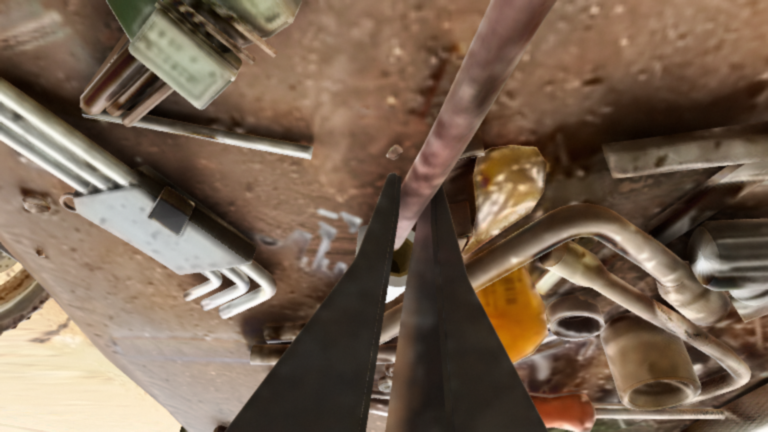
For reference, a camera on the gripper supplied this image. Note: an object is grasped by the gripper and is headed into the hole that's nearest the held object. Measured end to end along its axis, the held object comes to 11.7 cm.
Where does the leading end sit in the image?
(389, 238)
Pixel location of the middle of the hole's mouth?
(396, 256)
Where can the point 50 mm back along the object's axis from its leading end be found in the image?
(433, 159)
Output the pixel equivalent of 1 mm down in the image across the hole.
2.7
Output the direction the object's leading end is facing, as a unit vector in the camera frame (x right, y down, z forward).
[-0.16, 0.35, 0.92]
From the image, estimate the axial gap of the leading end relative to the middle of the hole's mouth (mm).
37 mm
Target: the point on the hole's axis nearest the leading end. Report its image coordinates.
(419, 228)
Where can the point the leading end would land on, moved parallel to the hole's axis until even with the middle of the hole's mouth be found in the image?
(372, 263)
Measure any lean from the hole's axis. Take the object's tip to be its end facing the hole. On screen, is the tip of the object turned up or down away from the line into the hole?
down
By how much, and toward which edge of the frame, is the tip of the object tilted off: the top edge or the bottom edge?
4° toward the bottom edge
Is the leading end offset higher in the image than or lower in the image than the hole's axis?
lower
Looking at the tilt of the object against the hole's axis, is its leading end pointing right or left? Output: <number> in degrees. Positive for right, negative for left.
-1
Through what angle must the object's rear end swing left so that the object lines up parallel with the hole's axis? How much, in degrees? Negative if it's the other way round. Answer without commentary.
1
